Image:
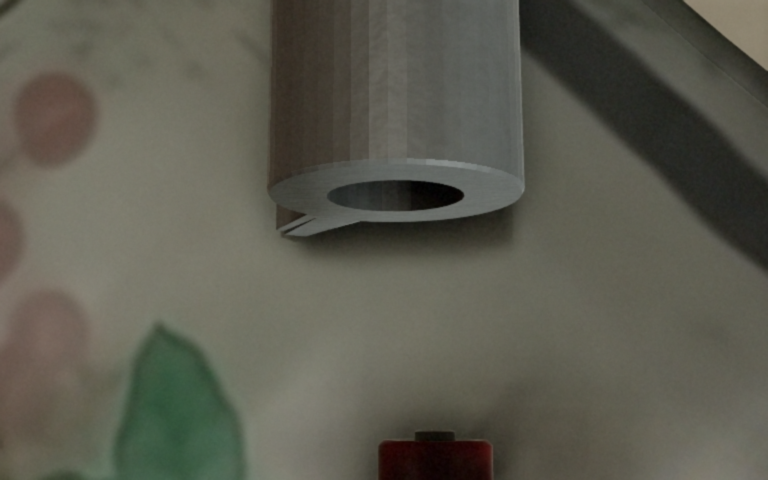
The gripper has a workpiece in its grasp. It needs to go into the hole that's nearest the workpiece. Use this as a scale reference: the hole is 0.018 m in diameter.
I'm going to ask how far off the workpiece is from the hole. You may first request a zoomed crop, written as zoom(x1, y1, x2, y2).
zoom(260, 70, 670, 480)
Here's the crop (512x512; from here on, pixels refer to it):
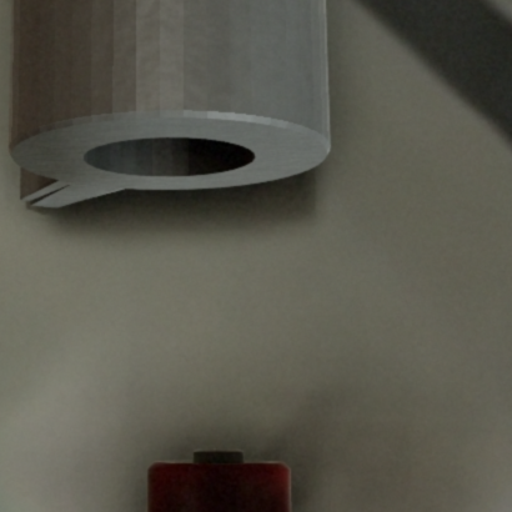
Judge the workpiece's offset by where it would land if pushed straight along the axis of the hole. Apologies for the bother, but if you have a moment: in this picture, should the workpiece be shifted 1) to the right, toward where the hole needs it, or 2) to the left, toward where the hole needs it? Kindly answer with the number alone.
2
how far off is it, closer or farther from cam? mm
closer, 1.7 mm
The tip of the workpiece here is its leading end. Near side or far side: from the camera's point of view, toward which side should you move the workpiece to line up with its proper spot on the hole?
Far side
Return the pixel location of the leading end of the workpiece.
(218, 449)
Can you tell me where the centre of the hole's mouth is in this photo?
(169, 158)
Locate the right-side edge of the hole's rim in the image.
(255, 157)
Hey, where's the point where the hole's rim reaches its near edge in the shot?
(167, 137)
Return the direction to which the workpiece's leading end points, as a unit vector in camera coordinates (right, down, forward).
[0.00, -0.98, 0.18]
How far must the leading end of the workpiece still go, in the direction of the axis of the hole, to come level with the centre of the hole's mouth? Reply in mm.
29.9 mm
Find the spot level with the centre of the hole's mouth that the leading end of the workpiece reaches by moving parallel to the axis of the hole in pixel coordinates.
(214, 154)
